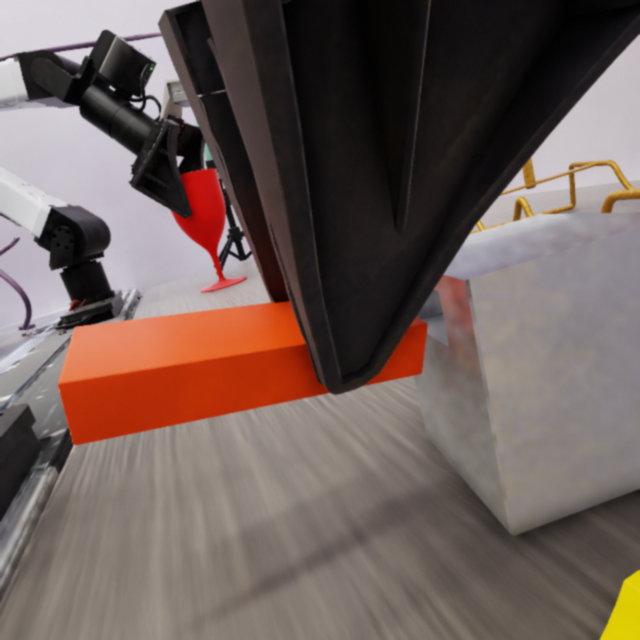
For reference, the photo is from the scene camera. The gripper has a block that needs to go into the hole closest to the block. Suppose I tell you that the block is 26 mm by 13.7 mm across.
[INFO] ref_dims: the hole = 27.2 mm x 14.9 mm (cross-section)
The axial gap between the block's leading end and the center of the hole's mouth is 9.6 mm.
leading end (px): (397, 328)

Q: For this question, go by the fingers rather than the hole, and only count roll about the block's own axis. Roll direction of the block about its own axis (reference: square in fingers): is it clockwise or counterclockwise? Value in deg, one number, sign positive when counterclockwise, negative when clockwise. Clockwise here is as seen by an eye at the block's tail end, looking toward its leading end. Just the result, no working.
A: 3

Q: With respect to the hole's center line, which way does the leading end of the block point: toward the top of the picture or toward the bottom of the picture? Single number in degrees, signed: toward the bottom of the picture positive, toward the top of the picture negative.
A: 7

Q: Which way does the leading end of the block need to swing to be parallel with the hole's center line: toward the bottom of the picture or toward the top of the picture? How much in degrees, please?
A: 7° up

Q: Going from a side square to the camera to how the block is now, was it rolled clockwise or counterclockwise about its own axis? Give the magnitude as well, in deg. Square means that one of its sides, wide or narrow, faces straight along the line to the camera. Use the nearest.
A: 28° clockwise

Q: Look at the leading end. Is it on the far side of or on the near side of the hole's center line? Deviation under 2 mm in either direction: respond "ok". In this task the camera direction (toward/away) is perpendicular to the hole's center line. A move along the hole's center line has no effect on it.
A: near side

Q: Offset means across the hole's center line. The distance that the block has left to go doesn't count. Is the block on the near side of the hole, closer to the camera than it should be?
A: Yes
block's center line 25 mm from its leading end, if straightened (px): (307, 356)
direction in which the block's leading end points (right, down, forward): [0.93, -0.13, 0.34]

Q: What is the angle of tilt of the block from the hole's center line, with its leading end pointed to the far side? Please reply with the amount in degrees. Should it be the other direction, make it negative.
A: 15

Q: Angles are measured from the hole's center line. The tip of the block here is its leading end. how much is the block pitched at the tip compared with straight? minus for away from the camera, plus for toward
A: -15°

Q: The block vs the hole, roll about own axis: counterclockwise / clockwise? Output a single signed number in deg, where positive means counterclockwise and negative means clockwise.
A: -12

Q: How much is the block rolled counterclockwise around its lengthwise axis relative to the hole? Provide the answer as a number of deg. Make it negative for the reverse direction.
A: -12
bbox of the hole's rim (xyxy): [399, 277, 449, 347]
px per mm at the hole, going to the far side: 1.2
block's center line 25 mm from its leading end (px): (308, 343)
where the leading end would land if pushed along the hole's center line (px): (431, 318)
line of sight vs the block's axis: 60°

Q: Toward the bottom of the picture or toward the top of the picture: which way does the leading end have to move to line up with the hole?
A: up

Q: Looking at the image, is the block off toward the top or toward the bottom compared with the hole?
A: It's off toward the bottom of the image.
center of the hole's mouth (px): (422, 309)
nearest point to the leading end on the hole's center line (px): (390, 319)
